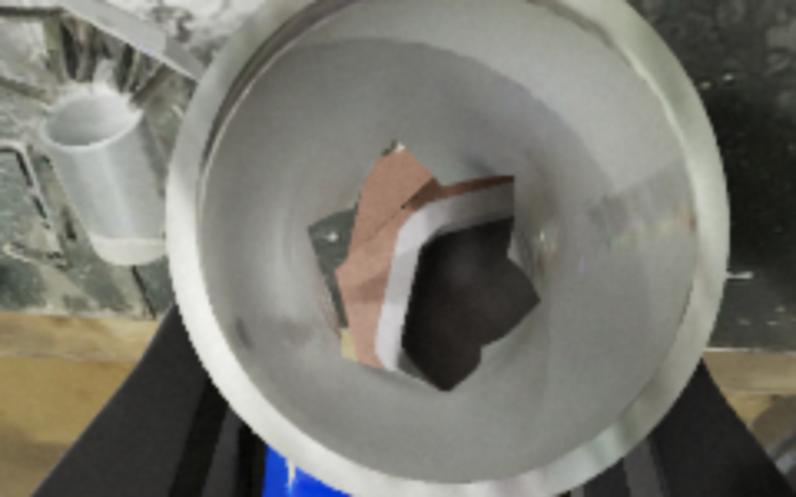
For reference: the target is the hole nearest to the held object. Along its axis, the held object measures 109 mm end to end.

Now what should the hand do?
Swing the held object's tail end 3.3° up in the image, pivoting on its leading end. Shift the held object 17.4 mm right and 7.5 mm down in the image. Then slide it straight in.
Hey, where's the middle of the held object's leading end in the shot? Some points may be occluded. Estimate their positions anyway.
(417,277)
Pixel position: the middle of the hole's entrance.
(509,319)
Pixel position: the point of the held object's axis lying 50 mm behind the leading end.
(422,265)
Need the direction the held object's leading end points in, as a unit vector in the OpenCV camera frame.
[0.08, 0.05, 1.00]
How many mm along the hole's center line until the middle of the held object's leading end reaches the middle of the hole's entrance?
Hard to tell from nearly end-on: roughly 1 to 20 mm. A side view would settle it.
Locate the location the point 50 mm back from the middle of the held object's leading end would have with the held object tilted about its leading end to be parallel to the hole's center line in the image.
(429,243)
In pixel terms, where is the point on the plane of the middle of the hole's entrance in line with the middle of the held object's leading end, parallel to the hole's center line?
(416,280)
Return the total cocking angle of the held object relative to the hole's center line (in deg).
3.4°
